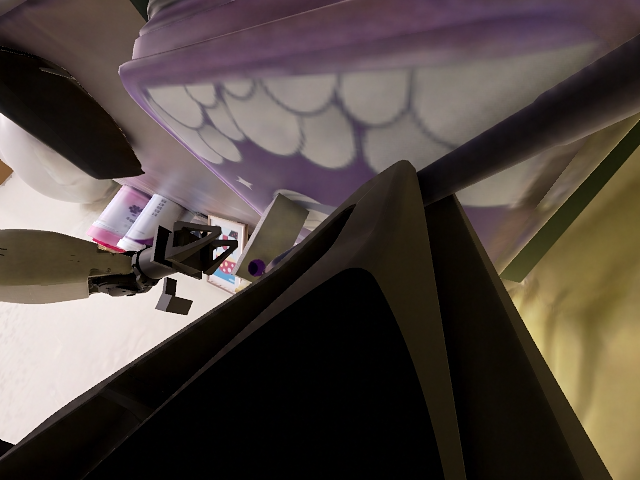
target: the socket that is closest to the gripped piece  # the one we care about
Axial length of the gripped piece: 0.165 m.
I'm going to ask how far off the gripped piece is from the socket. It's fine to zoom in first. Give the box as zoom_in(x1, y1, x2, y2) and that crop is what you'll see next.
zoom_in(210, 220, 310, 320)
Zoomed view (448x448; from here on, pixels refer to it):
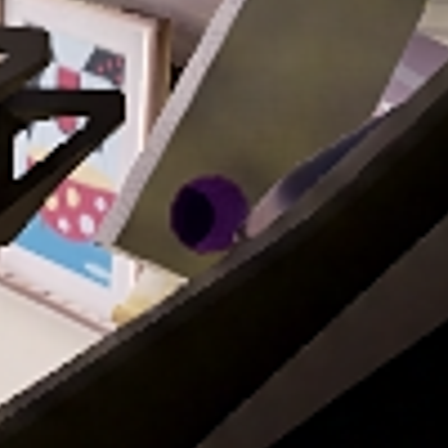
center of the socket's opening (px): [210, 214]
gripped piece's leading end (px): [236, 237]
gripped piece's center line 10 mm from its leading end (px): [268, 220]
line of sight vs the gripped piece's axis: 22°
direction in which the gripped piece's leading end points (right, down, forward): [-0.54, 0.29, 0.79]
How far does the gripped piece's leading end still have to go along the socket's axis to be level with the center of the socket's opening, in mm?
Unclear from nearly end-on: probably 0 to 7 mm. A look from the side would settle it.
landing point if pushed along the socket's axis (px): [233, 237]
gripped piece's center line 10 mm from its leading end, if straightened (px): [252, 237]
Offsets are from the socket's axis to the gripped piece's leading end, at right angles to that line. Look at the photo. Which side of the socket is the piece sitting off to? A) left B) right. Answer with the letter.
B
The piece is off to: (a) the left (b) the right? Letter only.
b
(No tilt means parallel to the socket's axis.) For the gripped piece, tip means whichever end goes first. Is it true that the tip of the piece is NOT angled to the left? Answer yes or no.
no
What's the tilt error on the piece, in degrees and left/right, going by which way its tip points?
10° left
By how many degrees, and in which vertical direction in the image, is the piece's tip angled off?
11° down
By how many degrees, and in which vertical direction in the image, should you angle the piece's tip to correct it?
11° up
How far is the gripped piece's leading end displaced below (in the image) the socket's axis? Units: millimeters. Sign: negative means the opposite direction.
+2.7
